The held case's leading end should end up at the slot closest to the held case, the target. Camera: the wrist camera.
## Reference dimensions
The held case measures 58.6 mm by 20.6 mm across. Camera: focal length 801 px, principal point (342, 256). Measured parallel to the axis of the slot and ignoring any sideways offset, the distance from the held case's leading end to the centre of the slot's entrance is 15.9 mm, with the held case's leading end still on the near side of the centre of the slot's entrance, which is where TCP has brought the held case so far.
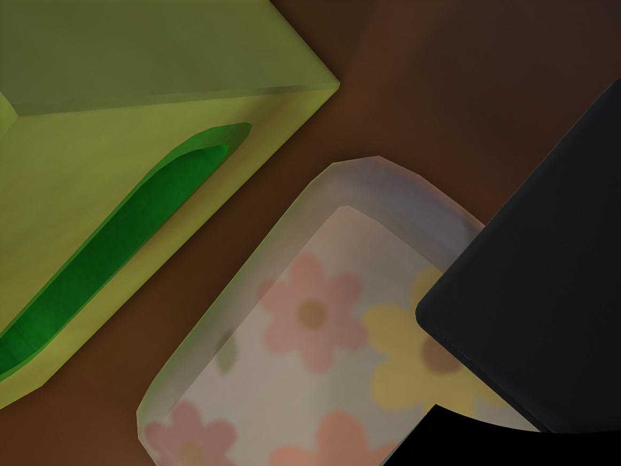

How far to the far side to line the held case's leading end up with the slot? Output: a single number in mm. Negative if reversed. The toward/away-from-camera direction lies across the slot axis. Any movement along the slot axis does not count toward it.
6.3
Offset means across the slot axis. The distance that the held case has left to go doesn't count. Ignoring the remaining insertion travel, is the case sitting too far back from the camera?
No.
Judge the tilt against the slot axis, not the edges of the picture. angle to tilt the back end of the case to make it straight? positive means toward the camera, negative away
-6°
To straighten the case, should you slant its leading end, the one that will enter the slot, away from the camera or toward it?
toward
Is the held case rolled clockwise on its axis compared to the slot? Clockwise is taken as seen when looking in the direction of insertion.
yes
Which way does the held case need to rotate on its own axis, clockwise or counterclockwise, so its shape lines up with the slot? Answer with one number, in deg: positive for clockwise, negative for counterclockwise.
-6
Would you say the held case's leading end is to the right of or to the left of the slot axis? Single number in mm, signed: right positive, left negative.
16.5
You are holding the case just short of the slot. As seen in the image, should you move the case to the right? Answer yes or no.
No
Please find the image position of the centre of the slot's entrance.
(87, 275)
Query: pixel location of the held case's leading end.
(236, 280)
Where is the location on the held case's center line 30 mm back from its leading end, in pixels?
(389, 416)
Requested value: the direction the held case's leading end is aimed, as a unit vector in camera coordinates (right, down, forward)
[-0.75, -0.65, 0.11]
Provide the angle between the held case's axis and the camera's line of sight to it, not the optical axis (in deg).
79°
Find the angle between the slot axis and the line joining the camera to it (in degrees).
77°
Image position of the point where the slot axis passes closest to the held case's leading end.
(153, 354)
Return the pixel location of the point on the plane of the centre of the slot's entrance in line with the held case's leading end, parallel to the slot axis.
(168, 200)
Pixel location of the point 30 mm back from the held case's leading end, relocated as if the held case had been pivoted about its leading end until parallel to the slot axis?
(367, 435)
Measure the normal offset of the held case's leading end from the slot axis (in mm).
17.6 mm
